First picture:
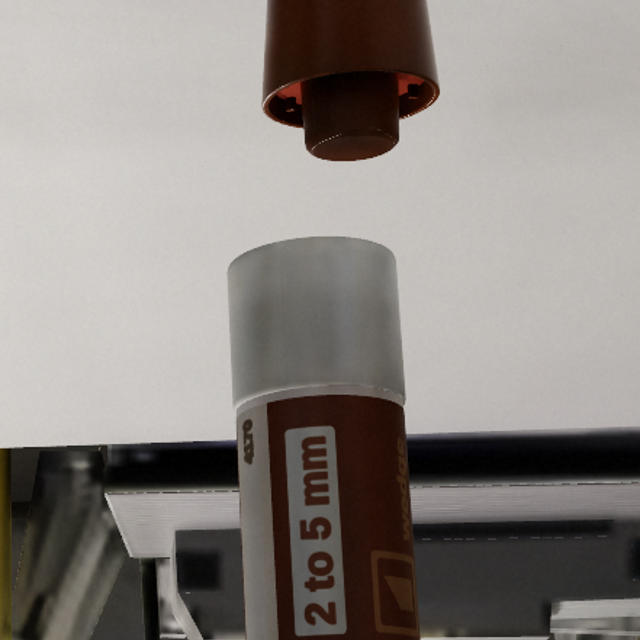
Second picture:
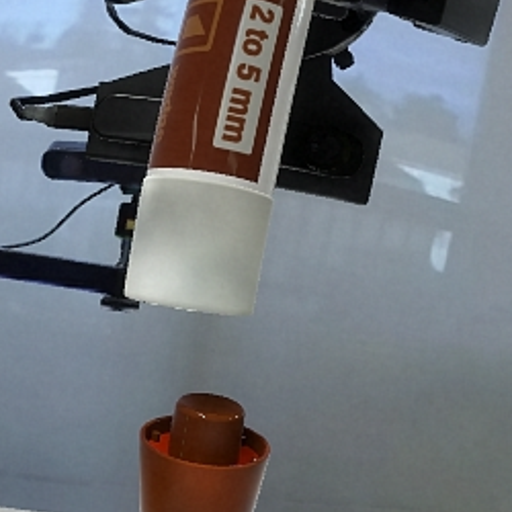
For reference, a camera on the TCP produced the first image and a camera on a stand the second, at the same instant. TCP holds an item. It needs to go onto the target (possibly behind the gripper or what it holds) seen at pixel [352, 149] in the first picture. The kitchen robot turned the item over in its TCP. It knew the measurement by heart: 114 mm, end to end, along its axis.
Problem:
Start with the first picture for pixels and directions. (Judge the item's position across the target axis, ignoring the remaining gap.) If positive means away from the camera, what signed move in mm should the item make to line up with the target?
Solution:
+1.8 mm

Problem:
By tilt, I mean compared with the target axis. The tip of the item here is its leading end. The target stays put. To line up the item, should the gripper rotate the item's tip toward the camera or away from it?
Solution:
Rotate the tip 5° toward the camera.

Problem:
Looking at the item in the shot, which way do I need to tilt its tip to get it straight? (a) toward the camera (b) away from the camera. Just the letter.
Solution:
a

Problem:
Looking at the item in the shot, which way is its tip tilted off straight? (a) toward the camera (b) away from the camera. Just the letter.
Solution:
b

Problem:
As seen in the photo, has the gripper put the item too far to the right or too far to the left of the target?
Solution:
It has put it too far to the left.

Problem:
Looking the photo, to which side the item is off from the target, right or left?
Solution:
Left

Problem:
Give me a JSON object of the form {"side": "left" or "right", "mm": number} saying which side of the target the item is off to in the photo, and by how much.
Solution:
{"side": "left", "mm": 4.9}
